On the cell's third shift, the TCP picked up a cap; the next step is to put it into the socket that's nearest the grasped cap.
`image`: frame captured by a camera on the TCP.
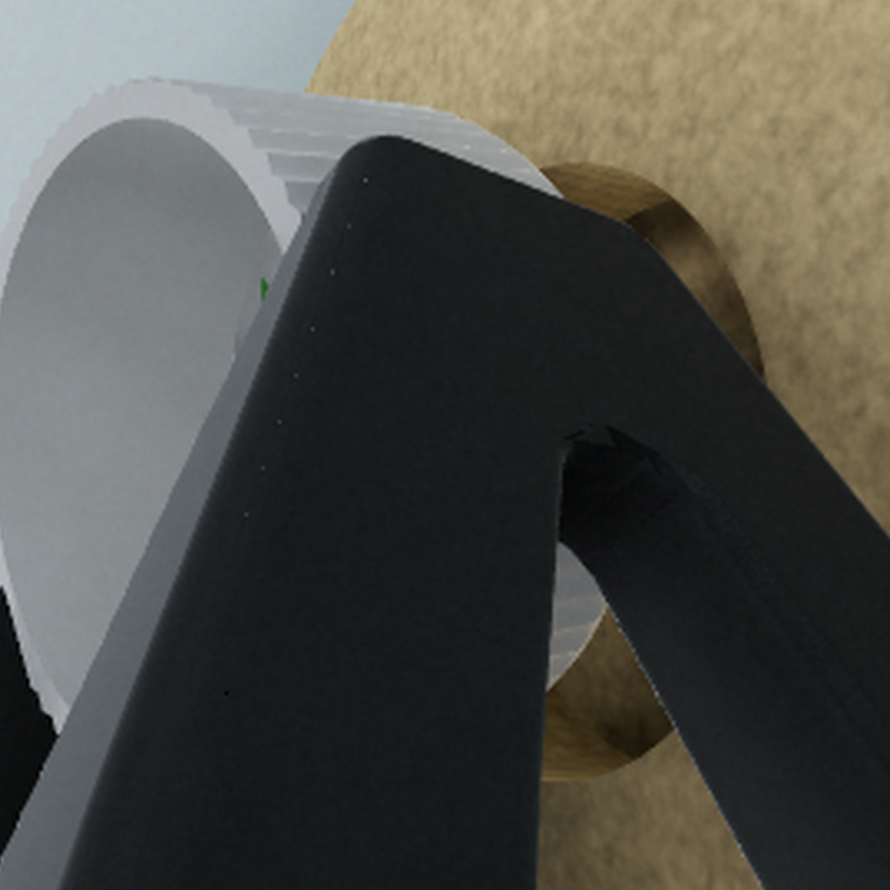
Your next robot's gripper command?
Tilt the cap's tail end 8° up in the image and 6° farther from the camera, pivoting on its leading end. Shift the cap 2 mm down in the image. Then slide it straight in.
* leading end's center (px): (418, 414)
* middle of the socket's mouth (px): (537, 459)
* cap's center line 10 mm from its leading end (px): (257, 425)
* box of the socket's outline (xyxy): [368, 162, 772, 780]
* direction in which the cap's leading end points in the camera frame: [0.80, 0.03, 0.60]
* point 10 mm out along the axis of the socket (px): (383, 442)
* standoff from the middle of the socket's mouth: 8 mm
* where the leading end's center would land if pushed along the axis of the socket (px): (543, 429)
